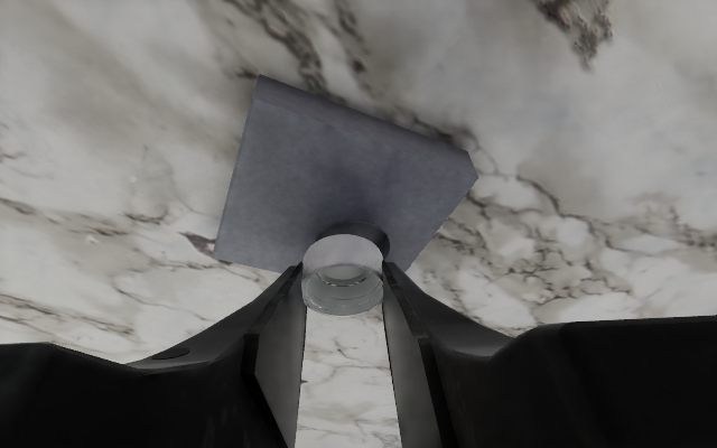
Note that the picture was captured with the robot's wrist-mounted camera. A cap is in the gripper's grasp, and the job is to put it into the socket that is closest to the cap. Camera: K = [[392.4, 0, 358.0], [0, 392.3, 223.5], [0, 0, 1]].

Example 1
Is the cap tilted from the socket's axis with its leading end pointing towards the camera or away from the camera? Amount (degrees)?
0°
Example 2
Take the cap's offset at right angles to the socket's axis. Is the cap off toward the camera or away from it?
toward
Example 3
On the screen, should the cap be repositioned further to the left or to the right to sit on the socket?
It should be repositioned further to the right.
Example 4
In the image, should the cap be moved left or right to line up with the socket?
Right
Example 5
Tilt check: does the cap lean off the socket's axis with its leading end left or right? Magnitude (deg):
Left, 1°
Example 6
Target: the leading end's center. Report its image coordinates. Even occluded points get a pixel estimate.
[343, 260]
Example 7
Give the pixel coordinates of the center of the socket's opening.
[351, 248]
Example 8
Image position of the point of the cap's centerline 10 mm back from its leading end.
[343, 281]
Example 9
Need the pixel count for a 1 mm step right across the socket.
2.4
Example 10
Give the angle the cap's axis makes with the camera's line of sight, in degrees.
49°
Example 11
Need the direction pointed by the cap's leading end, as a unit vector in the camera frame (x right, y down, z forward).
[-0.05, -0.68, 0.73]
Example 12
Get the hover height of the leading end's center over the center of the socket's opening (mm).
13 mm
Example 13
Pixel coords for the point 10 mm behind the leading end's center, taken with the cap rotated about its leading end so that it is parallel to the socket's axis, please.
[343, 281]
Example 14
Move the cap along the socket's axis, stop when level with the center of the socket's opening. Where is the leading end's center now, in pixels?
[342, 235]
